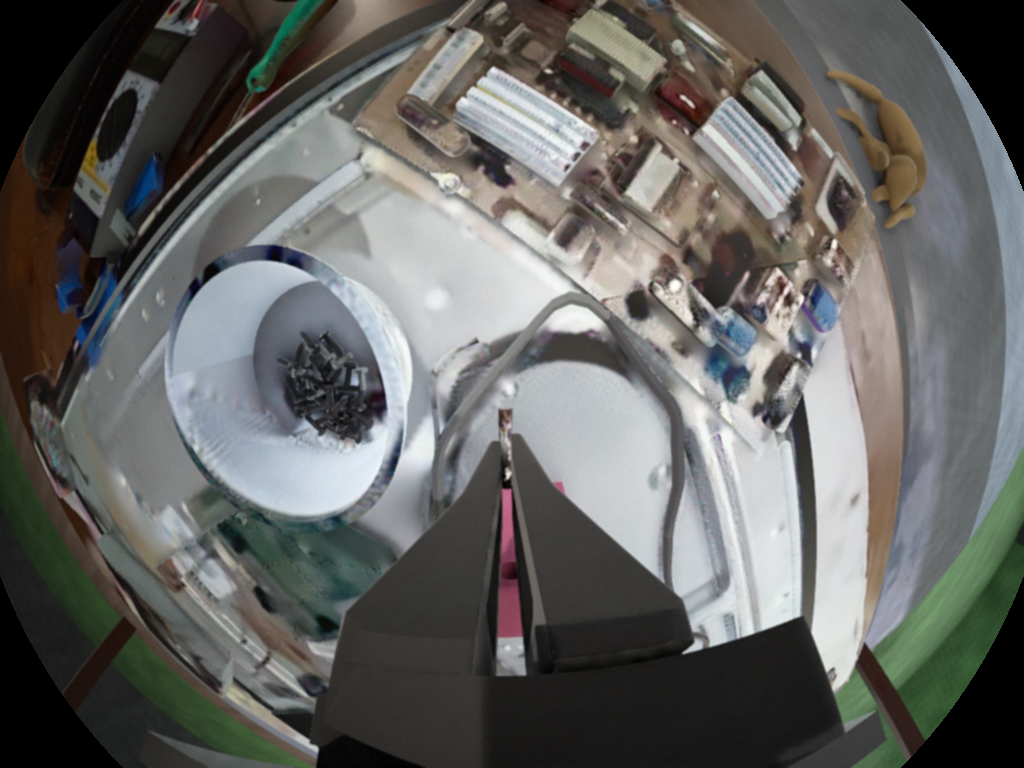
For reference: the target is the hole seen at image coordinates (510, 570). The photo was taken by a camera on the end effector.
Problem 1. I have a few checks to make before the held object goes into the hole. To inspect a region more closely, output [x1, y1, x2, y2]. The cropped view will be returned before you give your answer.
[390, 400, 620, 630]
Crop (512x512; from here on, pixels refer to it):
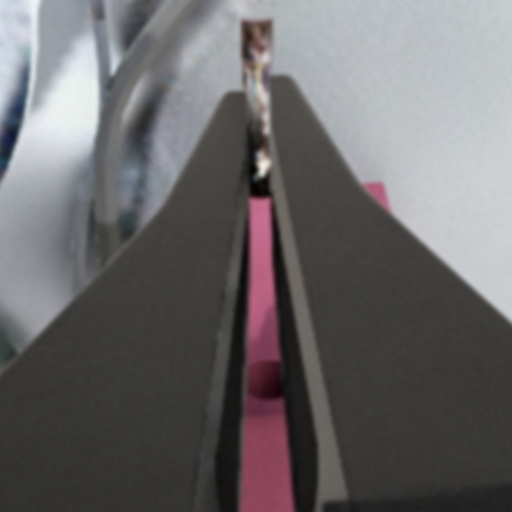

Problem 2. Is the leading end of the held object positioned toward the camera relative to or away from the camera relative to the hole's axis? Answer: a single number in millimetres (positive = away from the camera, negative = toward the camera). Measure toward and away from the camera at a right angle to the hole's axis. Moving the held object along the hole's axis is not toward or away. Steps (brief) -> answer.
Leading end at (260, 192), hole at (269, 379)
Gap along the axis ≈ 28.6 mm
Pushed straight in, it lands at (267, 345)
Its miss has a component of 34.2 px away from the camera
Scale that way ≈ 4.26 px/mm
Offset = 34.2 / 4.26 = 8.0 mm
Answer: 8.0

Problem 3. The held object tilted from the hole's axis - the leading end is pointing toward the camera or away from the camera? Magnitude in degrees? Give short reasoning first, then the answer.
Leading end at (260, 192)
20 mm back along its center line: (254, 55)
If it were straight, that would be at (254, 60)
The difference has a component of 5.9 px away from the camera
At about 2.77 px/mm, that's 5.9 / 2.77 = 2.1 mm
Its back end leans asin(2.1 / 20) = 6° that way, so its leading end points toward the camera
Answer: toward, 6°
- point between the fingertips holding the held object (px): (258, 115)
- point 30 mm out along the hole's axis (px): (261, 214)
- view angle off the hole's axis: 47°
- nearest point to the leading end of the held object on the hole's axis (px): (261, 223)
